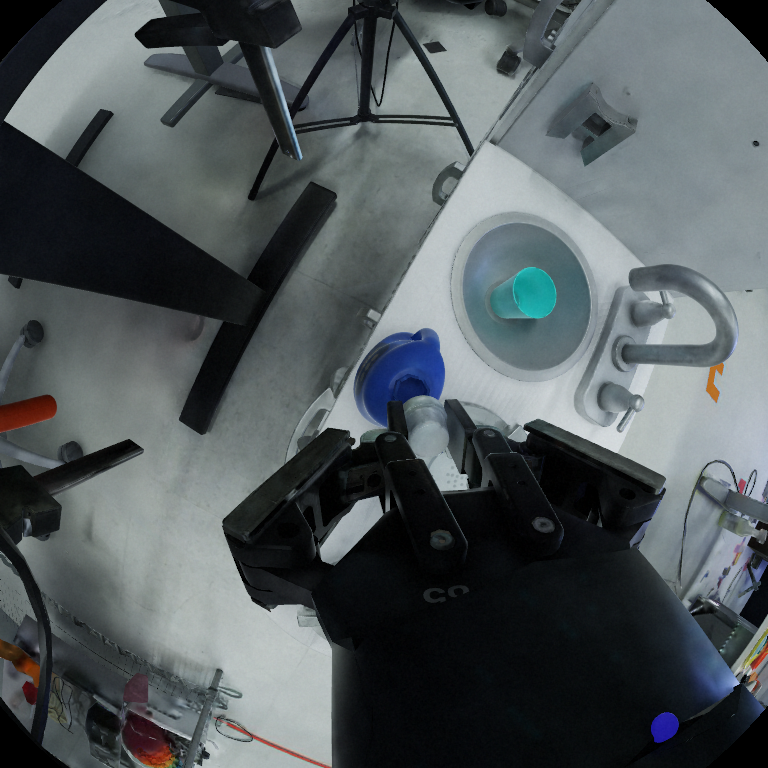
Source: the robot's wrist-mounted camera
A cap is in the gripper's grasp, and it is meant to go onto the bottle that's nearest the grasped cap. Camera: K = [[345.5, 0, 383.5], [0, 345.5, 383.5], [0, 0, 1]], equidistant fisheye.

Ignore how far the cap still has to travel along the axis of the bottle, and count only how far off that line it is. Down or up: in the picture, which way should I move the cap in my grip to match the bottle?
up

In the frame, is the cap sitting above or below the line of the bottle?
Below

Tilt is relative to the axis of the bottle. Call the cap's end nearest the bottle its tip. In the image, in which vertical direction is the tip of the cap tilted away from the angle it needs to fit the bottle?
Up

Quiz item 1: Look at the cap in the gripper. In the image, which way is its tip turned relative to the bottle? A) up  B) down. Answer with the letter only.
A

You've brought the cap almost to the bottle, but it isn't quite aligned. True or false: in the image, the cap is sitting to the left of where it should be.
False

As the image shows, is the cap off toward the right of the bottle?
Yes
